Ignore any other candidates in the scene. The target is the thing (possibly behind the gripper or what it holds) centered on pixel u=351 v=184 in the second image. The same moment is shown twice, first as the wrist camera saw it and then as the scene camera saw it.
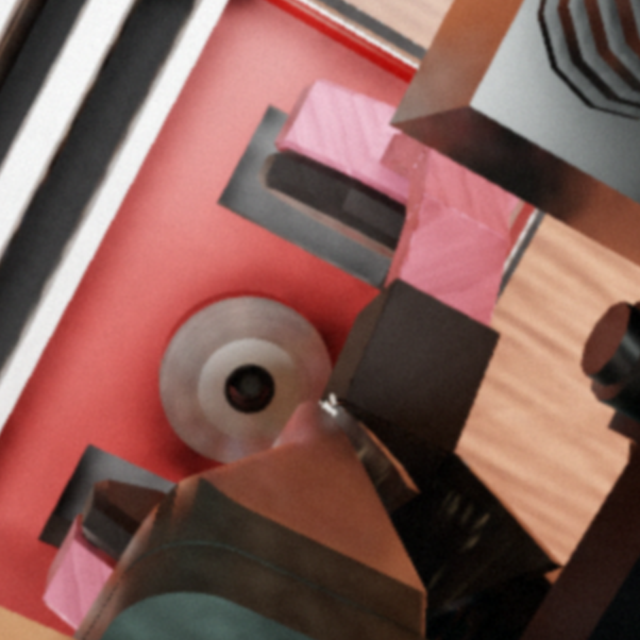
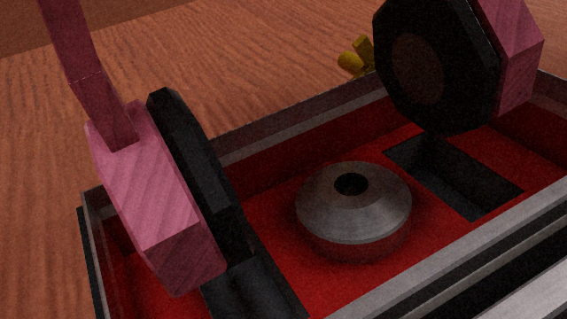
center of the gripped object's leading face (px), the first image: [268, 369]
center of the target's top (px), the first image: [249, 389]
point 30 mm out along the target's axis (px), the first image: [264, 424]
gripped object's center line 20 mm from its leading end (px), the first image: [279, 384]
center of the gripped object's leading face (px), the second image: [331, 173]
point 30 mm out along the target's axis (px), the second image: [345, 105]
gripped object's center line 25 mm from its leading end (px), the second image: [320, 108]
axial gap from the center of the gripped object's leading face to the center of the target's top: 8.1 mm
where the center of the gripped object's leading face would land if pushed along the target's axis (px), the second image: [333, 192]
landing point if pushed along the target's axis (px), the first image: [264, 361]

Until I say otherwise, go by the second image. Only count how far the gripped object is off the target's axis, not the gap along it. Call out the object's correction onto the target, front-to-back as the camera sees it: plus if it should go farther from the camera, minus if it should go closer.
+3.4 mm

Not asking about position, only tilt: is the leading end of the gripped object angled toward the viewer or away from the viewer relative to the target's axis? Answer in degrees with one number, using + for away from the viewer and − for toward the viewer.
4

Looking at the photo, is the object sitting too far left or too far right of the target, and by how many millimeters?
Too far left, 5.8 mm

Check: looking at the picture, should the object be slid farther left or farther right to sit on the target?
Farther right

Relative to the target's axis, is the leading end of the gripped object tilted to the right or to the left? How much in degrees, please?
right, 2°

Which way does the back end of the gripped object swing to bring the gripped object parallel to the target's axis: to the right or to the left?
right

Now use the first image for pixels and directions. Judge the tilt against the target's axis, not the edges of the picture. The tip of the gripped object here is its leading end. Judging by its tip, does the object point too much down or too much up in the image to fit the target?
down

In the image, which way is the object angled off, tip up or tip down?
Tip down

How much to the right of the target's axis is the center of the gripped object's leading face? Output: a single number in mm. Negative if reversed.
3.3

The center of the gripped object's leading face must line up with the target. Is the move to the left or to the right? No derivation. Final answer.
left

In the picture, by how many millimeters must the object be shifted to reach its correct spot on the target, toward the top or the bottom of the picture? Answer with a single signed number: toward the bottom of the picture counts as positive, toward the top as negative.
+5.8 mm

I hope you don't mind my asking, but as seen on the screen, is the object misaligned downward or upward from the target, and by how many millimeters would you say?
Upward, 5.8 mm
